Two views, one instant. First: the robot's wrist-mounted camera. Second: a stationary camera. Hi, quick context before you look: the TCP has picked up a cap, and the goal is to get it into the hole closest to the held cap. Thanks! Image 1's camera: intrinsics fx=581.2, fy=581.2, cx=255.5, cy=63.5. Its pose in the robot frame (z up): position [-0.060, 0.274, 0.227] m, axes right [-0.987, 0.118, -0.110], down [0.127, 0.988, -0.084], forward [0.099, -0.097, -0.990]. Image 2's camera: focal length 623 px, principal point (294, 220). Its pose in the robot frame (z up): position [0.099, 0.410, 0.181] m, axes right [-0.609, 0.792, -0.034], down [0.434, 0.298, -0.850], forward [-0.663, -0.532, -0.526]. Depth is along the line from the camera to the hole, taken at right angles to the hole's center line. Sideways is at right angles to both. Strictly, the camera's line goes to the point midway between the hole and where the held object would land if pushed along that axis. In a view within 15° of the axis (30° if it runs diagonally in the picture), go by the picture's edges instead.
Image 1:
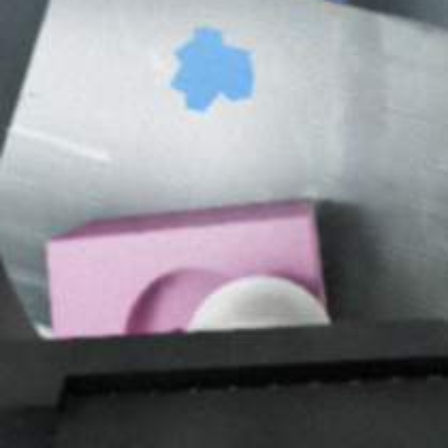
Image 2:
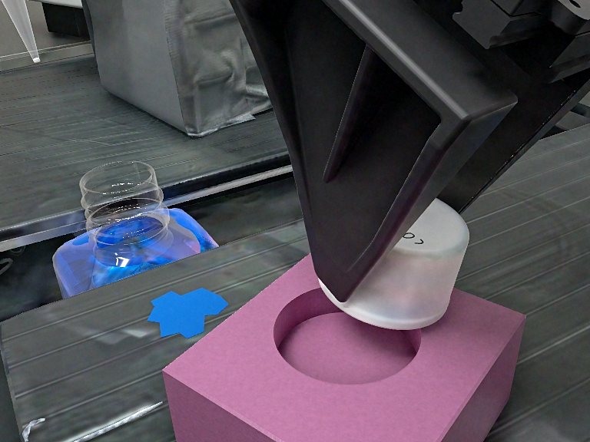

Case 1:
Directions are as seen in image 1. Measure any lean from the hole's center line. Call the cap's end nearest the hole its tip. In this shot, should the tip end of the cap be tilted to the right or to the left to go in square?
It should be tilted to the right.
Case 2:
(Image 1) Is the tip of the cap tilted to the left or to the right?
The tip is tilted to the left.
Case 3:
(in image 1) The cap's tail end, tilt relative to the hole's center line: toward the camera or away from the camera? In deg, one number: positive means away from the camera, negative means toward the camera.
+5
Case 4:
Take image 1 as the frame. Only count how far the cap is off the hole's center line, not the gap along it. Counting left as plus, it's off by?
-16.8 mm
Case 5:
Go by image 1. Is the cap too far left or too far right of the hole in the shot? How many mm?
Right, 16.8 mm
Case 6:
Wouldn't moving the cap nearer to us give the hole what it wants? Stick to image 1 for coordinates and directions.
No
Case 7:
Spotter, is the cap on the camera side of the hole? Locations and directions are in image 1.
Yes
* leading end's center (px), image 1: (260, 347)
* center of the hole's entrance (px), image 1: (196, 344)
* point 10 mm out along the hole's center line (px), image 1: (188, 358)
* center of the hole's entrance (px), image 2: (346, 329)
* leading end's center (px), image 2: (382, 284)
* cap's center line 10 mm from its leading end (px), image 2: (390, 258)
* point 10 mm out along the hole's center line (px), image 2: (347, 302)
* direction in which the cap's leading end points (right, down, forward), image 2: [-0.17, 0.83, 0.53]
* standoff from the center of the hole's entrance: 4.8 mm
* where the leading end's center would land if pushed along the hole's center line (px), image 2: (381, 297)
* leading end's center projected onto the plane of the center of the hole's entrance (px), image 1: (262, 340)
